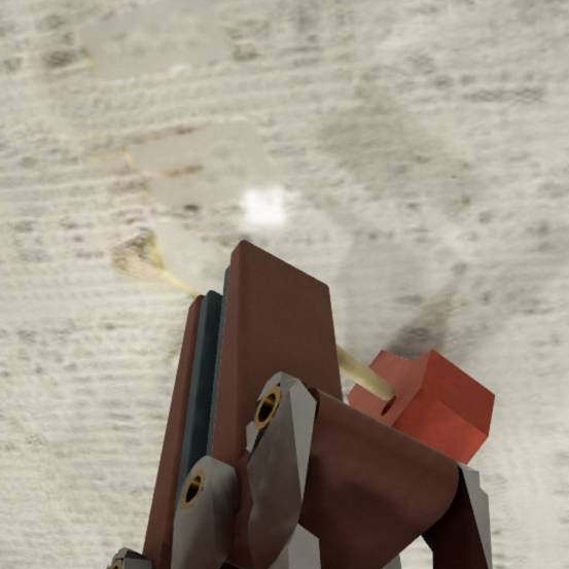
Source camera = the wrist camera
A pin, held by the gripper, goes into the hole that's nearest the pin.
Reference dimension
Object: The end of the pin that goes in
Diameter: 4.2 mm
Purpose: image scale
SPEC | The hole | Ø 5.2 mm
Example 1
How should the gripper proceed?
Swing the pin's rear end 13 deg to the far side, pivoting on its leading end. Shift the pin 2.0 mm toward the bottom of the picture. Then slide it straight in.
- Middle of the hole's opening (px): (388, 405)
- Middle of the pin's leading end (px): (391, 395)
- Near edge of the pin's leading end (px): (394, 397)
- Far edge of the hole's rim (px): (386, 403)
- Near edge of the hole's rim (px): (390, 407)
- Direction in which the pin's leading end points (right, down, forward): [0.79, 0.56, 0.25]
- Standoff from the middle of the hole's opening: 0.8 mm
